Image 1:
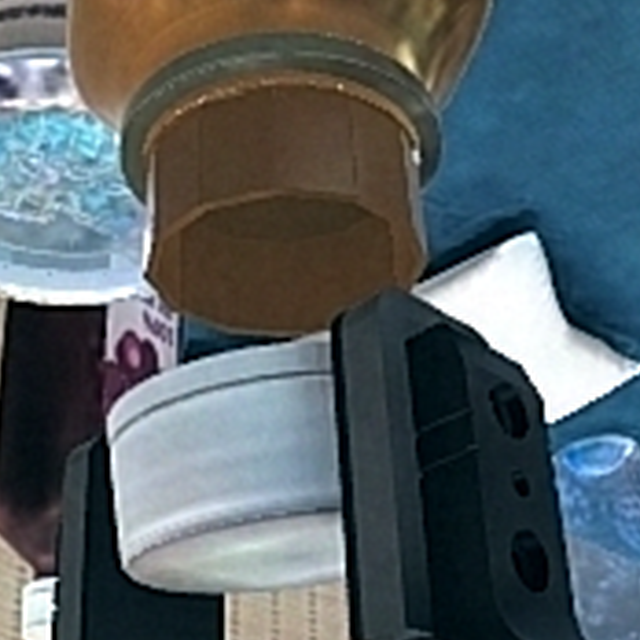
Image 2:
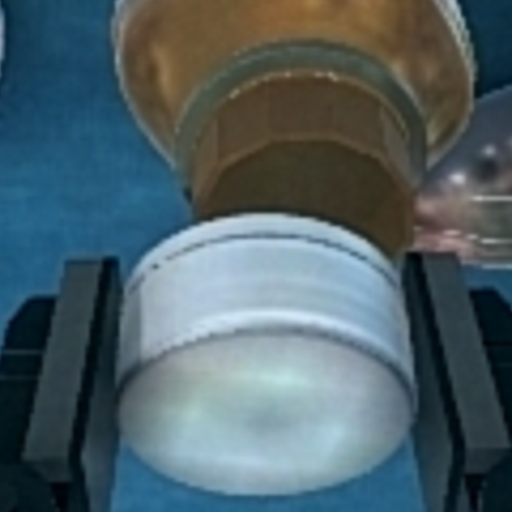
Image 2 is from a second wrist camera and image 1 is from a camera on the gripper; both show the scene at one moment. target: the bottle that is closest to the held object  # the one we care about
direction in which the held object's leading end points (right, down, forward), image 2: [-0.02, -0.71, 0.71]
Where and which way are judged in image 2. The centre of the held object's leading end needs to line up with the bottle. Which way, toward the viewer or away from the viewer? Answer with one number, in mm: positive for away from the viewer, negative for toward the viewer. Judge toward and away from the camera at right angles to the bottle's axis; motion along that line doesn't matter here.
-3.7
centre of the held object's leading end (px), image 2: (263,311)
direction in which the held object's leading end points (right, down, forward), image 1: [-0.11, -0.88, 0.47]
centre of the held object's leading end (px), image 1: (274,408)
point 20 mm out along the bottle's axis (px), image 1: (291,418)
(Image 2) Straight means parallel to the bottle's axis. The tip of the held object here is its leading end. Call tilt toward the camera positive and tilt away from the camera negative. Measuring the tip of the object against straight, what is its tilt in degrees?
+7°
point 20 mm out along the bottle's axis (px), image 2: (310,314)
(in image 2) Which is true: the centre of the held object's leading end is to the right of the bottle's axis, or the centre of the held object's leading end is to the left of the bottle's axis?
left
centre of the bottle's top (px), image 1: (286,269)
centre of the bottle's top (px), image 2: (305,223)
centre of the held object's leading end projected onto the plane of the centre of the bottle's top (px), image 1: (271,300)
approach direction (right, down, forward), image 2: [-0.01, -0.61, 0.79]
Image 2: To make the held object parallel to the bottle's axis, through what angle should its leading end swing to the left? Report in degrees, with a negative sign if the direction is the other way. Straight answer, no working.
0
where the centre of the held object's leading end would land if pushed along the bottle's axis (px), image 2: (263,243)
